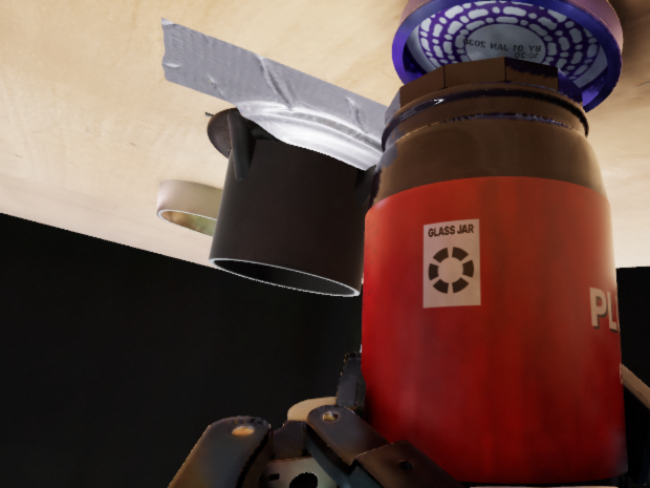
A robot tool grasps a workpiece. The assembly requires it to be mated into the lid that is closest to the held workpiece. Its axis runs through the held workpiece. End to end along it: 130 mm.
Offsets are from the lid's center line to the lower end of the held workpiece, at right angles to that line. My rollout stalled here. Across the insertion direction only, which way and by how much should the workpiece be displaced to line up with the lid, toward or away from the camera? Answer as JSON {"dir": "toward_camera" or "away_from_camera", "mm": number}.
{"dir": "toward_camera", "mm": 8.0}

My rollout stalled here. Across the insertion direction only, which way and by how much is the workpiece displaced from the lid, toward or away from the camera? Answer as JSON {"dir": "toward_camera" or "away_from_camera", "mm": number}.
{"dir": "away_from_camera", "mm": 8.0}

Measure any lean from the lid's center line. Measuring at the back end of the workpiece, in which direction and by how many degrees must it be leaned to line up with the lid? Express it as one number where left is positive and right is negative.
+10°

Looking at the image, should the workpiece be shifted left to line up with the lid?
No

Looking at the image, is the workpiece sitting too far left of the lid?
Yes
